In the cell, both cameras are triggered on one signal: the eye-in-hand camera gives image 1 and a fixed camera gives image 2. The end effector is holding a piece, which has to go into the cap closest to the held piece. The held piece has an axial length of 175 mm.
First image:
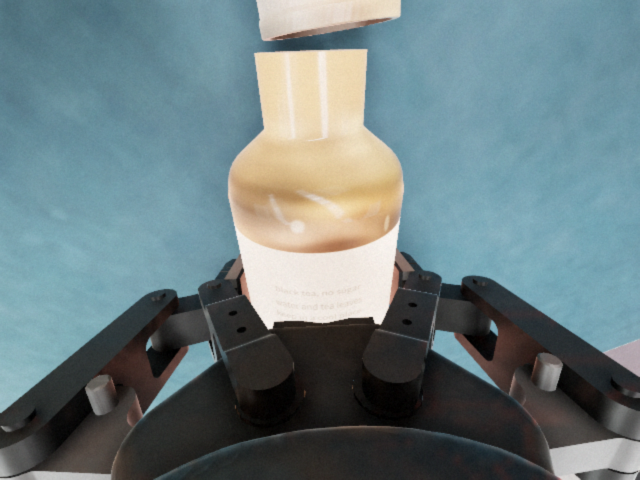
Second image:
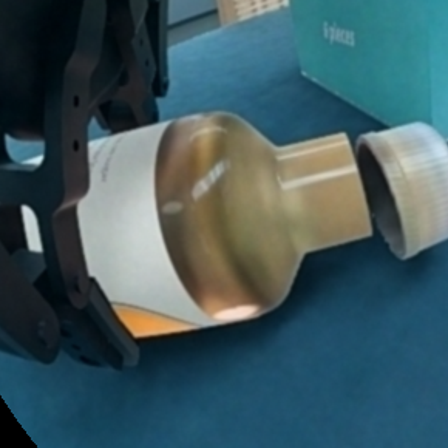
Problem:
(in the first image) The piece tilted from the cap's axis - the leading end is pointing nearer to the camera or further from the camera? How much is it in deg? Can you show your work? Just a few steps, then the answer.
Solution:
Leading end at (310, 51)
50 mm back along its center line: (316, 199)
If it were straight, that would be at (329, 199)
The difference has a component of 0.3 px further from the camera
At about 1.09 px/mm, that's 0.3 / 1.09 = 0.3 mm
Its tail end leans asin(0.3 / 50) = 0° that way
Answer: 0 degrees
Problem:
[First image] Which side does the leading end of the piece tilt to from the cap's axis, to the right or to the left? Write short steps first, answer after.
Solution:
Leading end at (310, 51)
50 mm back along its center line: (316, 199)
If it were straight, that would be at (329, 199)
The difference has a component of 13.4 px to the left
At about 2.49 px/mm, that's 13.4 / 2.49 = 5.4 mm
Its tail end leans asin(5.4 / 50) = 6° that way, so its leading end points to the right
Answer: right
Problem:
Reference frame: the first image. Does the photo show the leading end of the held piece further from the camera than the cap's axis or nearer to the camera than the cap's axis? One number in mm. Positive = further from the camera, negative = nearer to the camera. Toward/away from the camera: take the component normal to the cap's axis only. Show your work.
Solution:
The first image: leading end at (310, 51), cap at (329, 29)
The second image: leading end at (356, 184), cap at (378, 198)
Let g be the gap along the axis, d the offset away from the first image's camera, and s the offset to the right in the first image
s ≈ -6.4 mm
In the first image it looks 4.5 mm out along the axis: 1.0 g + 0.04 d = 4.5
In the second image it looks -6.6 mm across the axis (down is positive): 0.76 d + 0.65 s = -6.6
Solving: g = 4.6 mm, d = -3.2 mm
Answer: -3.2
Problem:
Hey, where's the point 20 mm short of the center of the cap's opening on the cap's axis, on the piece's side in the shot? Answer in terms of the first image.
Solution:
(336, 101)
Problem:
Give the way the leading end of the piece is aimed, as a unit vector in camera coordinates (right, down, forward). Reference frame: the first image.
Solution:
[-0.03, -0.83, -0.56]
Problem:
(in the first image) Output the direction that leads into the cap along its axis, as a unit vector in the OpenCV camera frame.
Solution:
[-0.13, -0.83, -0.55]
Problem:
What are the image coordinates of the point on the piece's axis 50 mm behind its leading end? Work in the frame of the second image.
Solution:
(211, 218)
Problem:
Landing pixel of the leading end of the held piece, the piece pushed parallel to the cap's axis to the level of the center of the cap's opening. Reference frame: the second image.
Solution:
(370, 180)
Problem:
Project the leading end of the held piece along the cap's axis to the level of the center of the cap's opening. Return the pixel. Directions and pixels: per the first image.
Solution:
(308, 32)
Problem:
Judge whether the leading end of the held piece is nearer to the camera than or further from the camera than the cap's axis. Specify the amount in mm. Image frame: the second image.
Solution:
further, 2.9 mm
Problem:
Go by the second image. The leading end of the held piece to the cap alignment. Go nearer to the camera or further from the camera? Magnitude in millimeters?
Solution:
nearer, 2.9 mm
